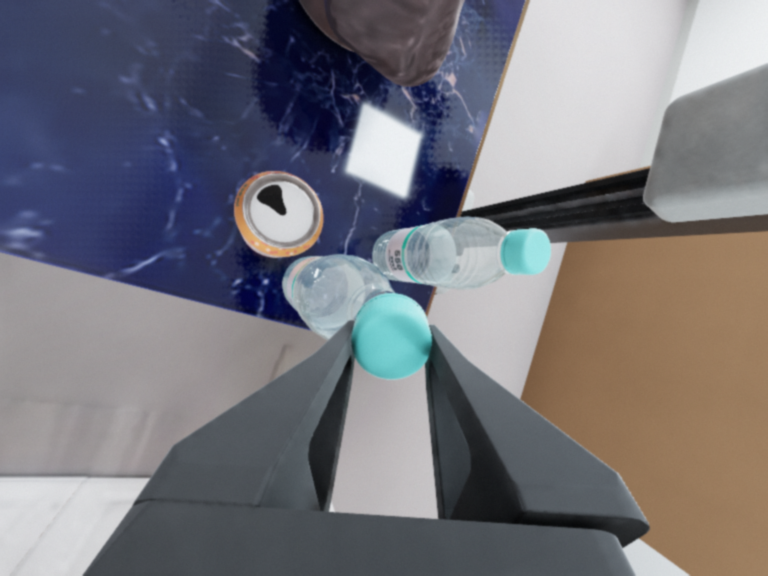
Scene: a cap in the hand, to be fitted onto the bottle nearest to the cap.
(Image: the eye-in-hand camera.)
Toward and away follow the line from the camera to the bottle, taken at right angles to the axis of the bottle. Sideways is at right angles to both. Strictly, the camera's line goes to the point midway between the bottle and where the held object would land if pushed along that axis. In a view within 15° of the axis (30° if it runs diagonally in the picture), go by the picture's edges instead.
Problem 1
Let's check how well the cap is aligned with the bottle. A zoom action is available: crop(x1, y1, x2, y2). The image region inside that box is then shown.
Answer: crop(260, 230, 450, 420)
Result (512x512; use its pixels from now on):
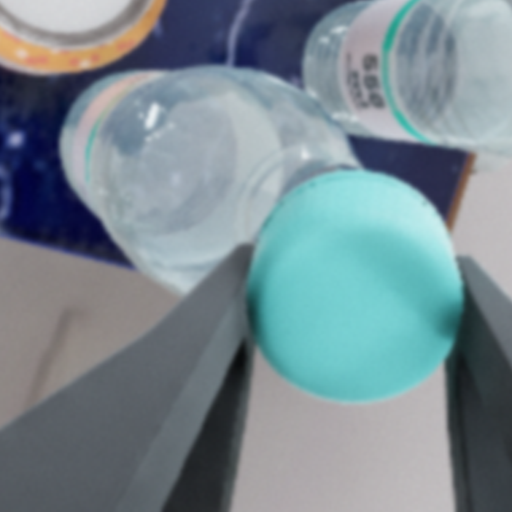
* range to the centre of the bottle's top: 15.1 cm
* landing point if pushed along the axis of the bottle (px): (274, 224)
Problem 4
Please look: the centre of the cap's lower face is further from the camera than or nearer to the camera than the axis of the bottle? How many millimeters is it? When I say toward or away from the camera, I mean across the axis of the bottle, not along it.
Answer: 7 mm nearer
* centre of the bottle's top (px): (310, 220)
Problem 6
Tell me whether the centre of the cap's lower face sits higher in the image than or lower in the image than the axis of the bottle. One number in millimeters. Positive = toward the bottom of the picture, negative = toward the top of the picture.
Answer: +4
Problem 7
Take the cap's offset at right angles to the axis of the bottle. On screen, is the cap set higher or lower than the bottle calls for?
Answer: lower
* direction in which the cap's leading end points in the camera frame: [0.02, -0.28, 0.96]
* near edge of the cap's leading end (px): (269, 212)
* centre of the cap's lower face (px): (353, 263)
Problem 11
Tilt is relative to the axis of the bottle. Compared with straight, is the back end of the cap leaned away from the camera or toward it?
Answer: Toward the camera
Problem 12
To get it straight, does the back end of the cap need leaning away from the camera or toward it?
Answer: Away from the camera
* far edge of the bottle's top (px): (371, 248)
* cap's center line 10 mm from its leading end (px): (353, 292)
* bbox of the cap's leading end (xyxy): [254, 170, 451, 350]
